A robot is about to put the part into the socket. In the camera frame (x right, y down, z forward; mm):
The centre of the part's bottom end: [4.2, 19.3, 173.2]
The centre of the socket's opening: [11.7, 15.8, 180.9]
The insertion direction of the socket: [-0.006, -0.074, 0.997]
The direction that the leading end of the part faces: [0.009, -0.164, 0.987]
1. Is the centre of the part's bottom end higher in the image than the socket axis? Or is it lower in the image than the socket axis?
lower
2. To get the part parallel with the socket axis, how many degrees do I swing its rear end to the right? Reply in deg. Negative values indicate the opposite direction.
1
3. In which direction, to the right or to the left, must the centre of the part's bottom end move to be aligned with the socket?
right
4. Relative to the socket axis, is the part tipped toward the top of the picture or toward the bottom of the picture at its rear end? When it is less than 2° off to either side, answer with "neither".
down
